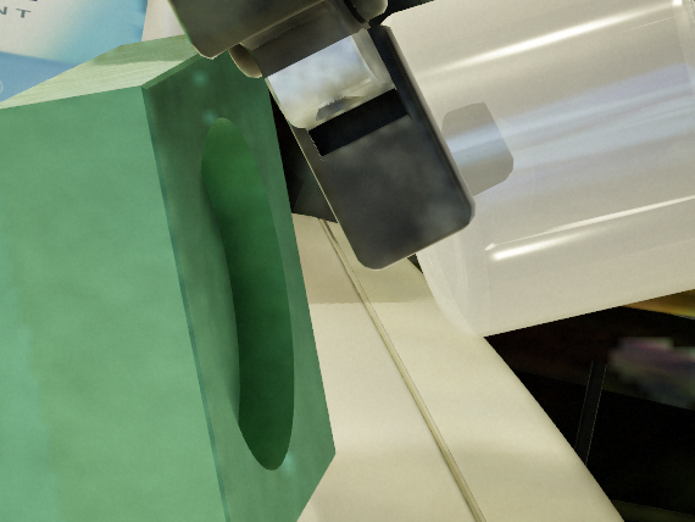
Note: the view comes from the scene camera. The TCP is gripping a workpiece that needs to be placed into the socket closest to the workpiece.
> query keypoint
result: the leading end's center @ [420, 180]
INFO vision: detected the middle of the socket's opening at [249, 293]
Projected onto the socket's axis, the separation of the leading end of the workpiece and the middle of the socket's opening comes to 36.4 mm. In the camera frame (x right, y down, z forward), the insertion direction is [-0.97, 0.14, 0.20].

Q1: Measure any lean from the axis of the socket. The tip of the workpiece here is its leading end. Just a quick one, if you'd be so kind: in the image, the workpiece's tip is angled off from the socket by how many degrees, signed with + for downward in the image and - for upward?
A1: +6°
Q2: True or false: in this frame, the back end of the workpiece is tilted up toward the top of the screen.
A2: True
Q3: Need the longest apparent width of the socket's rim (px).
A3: 356 px
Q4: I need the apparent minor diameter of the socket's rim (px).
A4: 80 px
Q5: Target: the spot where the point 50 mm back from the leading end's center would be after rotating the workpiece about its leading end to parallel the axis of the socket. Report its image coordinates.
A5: [691, 138]
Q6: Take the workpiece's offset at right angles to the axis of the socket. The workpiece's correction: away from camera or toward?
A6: Away from the camera.
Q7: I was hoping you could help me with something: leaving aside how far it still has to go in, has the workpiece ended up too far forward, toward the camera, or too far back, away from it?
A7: forward
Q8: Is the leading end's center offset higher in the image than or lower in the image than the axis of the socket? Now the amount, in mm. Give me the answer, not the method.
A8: higher, 16 mm
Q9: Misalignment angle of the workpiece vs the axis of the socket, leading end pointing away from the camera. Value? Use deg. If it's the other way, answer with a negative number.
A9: 1
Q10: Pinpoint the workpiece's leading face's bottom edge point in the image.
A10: [460, 336]
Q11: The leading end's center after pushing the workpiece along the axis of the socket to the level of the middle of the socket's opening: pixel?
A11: [230, 209]
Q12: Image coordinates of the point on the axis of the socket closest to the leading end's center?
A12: [437, 265]
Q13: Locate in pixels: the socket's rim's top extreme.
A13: [222, 117]
